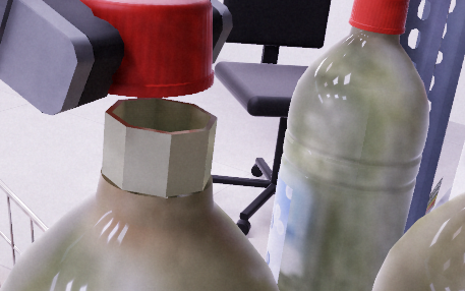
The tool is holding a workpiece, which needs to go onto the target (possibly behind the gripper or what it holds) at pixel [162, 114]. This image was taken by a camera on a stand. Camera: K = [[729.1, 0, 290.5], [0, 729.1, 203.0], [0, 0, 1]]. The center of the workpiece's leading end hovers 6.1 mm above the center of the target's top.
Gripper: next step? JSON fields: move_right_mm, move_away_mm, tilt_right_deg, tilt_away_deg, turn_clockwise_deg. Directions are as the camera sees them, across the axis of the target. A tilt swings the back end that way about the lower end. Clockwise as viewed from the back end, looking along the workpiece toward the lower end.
{"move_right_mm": 4.2, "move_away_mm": -5.3, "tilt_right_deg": 4, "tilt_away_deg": -2, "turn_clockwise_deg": 0}

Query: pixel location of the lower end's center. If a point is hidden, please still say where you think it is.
(146, 80)

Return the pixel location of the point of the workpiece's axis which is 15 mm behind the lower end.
(145, 13)

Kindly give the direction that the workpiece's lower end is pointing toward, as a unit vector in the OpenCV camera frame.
[-0.07, 0.92, 0.39]

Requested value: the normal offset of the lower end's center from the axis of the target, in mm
7 mm
